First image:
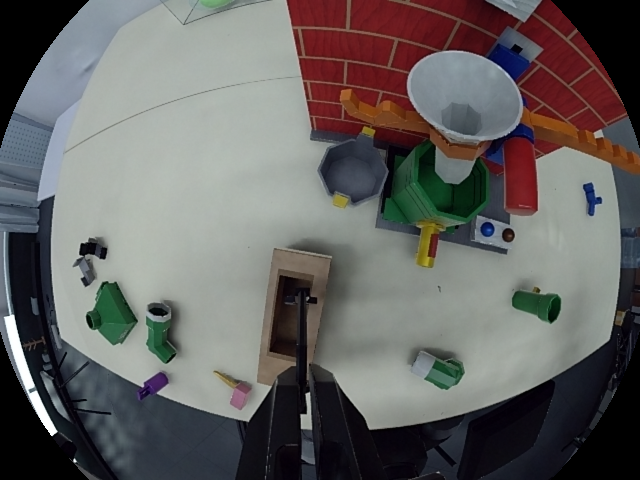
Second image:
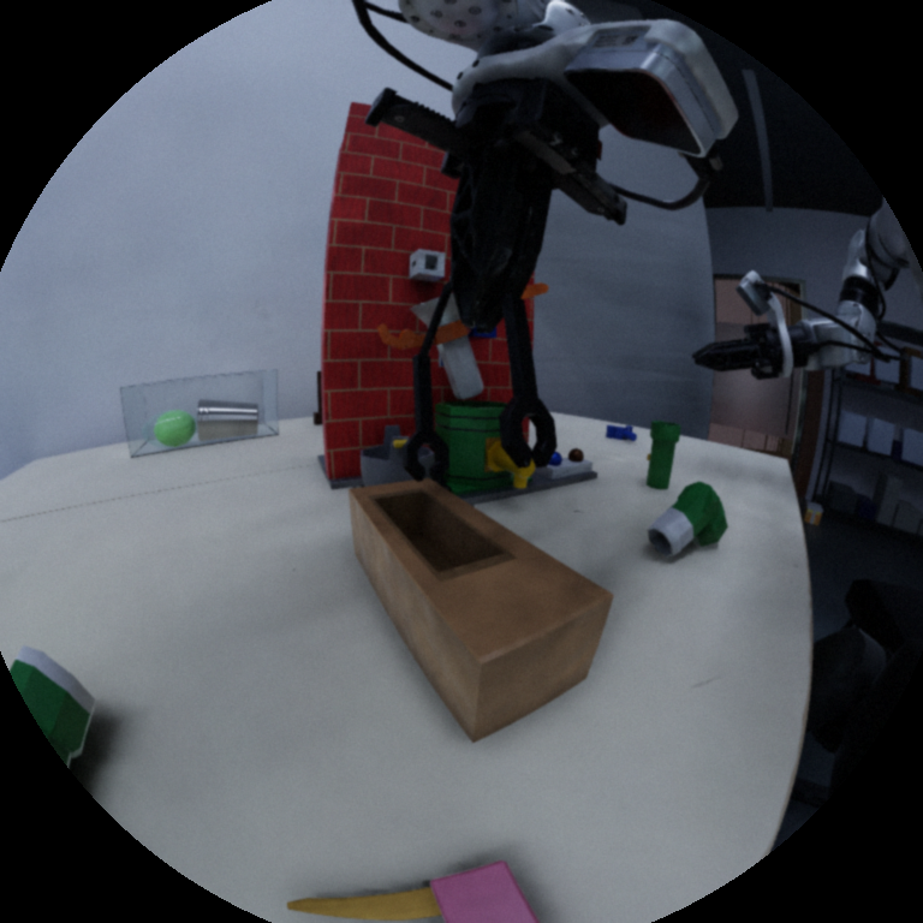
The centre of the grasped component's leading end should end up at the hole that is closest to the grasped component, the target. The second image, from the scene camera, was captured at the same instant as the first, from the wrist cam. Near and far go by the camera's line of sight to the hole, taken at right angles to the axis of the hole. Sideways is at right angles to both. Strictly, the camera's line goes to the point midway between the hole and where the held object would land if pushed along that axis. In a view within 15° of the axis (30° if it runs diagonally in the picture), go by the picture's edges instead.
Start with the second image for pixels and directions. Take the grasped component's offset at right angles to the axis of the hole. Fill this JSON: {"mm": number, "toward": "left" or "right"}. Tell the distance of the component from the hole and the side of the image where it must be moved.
{"mm": 15.5, "toward": "left"}

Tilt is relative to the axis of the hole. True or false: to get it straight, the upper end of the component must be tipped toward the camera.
True

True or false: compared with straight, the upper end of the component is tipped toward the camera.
False

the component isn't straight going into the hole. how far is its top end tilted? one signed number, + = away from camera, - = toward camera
+20°

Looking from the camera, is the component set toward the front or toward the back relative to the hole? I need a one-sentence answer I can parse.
It is set toward the front.

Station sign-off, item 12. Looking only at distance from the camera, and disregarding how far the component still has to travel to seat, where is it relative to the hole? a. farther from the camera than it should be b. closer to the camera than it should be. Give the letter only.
b

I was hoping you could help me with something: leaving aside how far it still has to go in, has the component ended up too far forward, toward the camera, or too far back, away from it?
forward

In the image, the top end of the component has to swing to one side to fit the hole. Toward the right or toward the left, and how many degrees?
Toward the right, 5°

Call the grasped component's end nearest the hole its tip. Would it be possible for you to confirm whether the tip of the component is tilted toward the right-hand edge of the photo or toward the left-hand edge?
It is tilted toward the right-hand edge.

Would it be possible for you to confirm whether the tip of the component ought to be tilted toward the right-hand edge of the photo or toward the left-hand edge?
It ought to be tilted toward the left-hand edge.
